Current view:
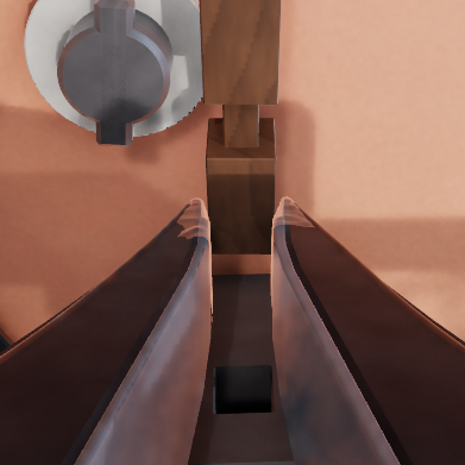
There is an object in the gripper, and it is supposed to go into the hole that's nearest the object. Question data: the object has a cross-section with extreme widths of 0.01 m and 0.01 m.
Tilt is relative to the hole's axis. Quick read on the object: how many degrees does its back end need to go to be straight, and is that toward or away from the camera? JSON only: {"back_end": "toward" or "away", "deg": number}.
{"back_end": "away", "deg": 7}
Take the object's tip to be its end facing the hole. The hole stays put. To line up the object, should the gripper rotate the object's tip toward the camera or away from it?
Rotate the tip 7° toward the camera.
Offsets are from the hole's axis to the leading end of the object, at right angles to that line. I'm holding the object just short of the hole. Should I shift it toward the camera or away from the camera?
I should shift it toward the camera.
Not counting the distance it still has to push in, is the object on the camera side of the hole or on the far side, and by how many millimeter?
On the far side, 2 mm.
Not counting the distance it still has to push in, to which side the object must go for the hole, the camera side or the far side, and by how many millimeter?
To the camera side, 2 mm.
